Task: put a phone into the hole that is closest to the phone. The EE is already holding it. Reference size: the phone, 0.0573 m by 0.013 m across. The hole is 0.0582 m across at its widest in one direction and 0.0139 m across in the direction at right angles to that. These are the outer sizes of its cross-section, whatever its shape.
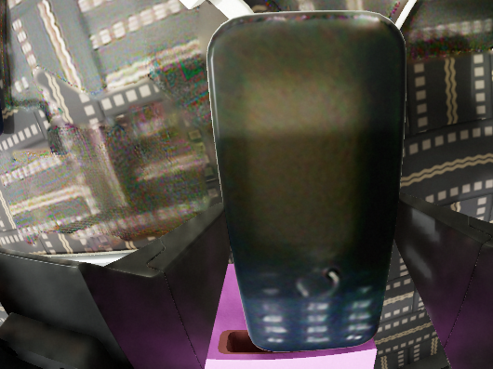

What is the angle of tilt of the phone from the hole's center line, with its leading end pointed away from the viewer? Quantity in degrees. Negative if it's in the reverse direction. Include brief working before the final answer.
Leading end at (314, 342)
50 mm back along its center line: (313, 264)
If it were straight, that would be at (310, 261)
The difference has a component of 3.0 px toward the viewer
At about 1.6 px/mm, that's 3.0 / 1.6 = 1.9 mm
Its rear end leans asin(1.9 / 50) = 2° that way, so its leading end points away from the viewer
So: 2
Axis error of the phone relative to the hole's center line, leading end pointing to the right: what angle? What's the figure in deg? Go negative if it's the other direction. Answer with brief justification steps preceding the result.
Leading end at (314, 342)
50 mm back along its center line: (313, 264)
If it were straight, that would be at (310, 261)
The difference has a component of 2.2 px to the right
At about 2.68 px/mm, that's 2.2 / 2.68 = 0.8 mm
Its rear end leans asin(0.8 / 50) = 1° that way, so its leading end points to the left
So: -1
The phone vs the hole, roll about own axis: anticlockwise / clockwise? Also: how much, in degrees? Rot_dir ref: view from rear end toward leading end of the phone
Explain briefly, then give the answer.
Across its leading end, its midline runs from (266, 343) to (360, 337)
Matched to the hole, that would run from (266, 344) to (360, 337)
So it's rolled about 1° clockwise
So: 1° clockwise
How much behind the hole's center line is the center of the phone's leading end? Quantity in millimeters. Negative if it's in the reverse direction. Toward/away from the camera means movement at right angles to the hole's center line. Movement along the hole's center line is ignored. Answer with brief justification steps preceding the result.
Leading end at (314, 342), hole at (287, 340)
Gap along the axis ≈ 0.6 mm
Pushed straight in, it lands at (314, 343)
Its miss has a component of 4.8 px toward the viewer
Scale that way ≈ 1.57 px/mm
Offset = 4.8 / 1.57 = 3.1 mm
So: -3.1
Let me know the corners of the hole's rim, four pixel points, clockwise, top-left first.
(228, 331), (345, 324), (350, 345), (225, 352)
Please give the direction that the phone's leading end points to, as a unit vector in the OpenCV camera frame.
[0.04, 0.95, 0.31]
